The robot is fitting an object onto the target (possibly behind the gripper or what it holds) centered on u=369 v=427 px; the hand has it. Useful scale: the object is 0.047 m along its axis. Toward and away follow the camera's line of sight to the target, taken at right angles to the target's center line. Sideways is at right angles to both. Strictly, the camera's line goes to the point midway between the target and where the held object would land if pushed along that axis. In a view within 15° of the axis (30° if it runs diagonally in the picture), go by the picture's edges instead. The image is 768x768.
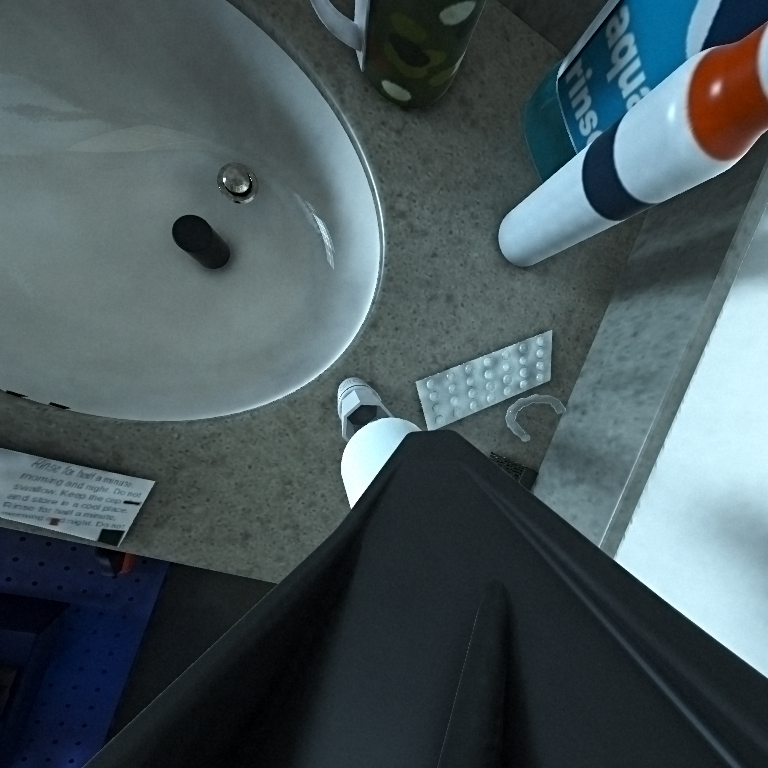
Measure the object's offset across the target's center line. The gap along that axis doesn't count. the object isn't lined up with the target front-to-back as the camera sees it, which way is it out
back, away from the camera
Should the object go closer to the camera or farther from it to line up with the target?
Closer
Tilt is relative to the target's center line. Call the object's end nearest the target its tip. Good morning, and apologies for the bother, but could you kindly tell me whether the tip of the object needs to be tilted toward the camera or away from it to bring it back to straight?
Away
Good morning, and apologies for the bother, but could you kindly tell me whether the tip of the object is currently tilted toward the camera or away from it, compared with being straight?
Toward
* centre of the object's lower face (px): (384, 457)
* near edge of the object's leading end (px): (368, 421)
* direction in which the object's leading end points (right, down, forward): [-0.32, -0.25, 0.92]
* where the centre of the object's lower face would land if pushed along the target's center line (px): (372, 431)
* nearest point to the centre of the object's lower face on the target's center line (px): (379, 451)
